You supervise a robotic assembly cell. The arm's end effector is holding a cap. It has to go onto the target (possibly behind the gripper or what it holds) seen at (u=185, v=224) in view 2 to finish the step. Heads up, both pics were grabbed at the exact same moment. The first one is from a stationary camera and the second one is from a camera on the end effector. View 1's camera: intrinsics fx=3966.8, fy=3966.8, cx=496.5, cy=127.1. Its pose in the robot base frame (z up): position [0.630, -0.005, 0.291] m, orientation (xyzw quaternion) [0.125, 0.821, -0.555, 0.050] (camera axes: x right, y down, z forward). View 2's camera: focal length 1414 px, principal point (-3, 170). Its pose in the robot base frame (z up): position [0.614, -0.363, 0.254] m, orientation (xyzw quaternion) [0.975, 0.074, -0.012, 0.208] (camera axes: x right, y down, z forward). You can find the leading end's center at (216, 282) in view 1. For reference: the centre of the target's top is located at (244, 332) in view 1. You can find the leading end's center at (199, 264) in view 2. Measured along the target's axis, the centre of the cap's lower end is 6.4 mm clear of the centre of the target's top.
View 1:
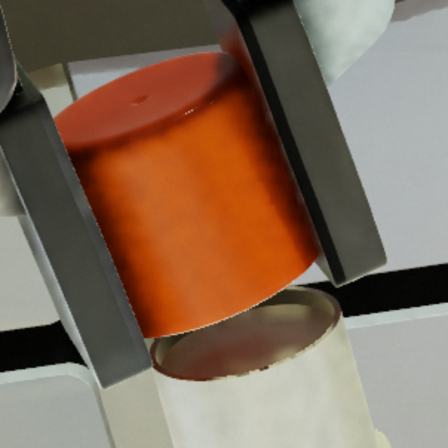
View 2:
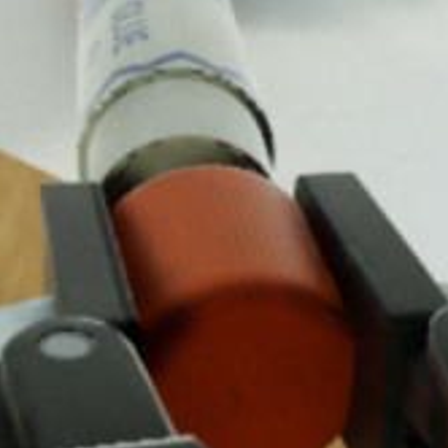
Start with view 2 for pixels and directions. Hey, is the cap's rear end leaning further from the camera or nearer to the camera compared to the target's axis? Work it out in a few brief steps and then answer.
If it were straight, the cap would be seen about 28° from end-on
It's seen about 34° from end-on
Its rear end leans 34 - 28 = 6° further from the camera, so its leading end points nearer to the camera
Final answer: further
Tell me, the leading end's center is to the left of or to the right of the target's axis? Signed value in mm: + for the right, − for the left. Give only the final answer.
0.9
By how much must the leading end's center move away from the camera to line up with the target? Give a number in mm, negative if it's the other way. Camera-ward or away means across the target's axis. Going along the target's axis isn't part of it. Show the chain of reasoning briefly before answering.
View 2: leading end at (199, 264), target at (185, 224)
View 1: leading end at (216, 282), target at (244, 332)
Let g be the gap along the axis, d the offset away from view 2's camera, and s the offset to the right in view 2
s ≈ 0.9 mm
In view 2 it looks 5.0 mm out along the axis: 0.44 g + 0.9 d - 0.01 s = 5.0
In view 1 it looks 6.6 mm out along the axis: 0.91 g + 0.39 d - 0.13 s = 6.6
Solving: g = 6.3 mm, d = 2.5 mm
Final answer: -2.5
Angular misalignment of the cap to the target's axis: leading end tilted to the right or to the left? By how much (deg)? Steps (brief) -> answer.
Leading end at (199, 264)
20 mm back along its center line: (233, 366)
If it were straight, that would be at (214, 352)
The difference has a component of 16.5 px to the right
At about 9.54 px/mm, that's 16.5 / 9.54 = 1.7 mm
Its rear end leans asin(1.7 / 20) = 5° that way, so its leading end points to the left
Final answer: 5° left
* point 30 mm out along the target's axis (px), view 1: (181, 104)
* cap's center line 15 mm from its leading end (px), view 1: (169, 170)
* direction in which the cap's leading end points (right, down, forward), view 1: [0.34, 0.88, 0.32]
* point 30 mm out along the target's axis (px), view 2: (205, 352)
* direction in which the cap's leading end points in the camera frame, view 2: [-0.05, -0.48, 0.87]
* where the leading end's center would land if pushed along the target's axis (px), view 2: (195, 240)
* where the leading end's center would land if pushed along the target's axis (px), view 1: (229, 329)
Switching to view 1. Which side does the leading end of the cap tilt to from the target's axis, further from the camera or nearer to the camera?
nearer
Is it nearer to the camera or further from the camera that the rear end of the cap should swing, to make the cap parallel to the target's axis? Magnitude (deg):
4° nearer
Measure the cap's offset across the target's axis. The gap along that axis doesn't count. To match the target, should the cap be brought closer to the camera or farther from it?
Closer
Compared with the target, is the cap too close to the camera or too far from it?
Too far
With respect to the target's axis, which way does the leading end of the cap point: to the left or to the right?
right
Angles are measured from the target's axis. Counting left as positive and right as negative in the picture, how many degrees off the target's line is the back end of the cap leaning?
7°
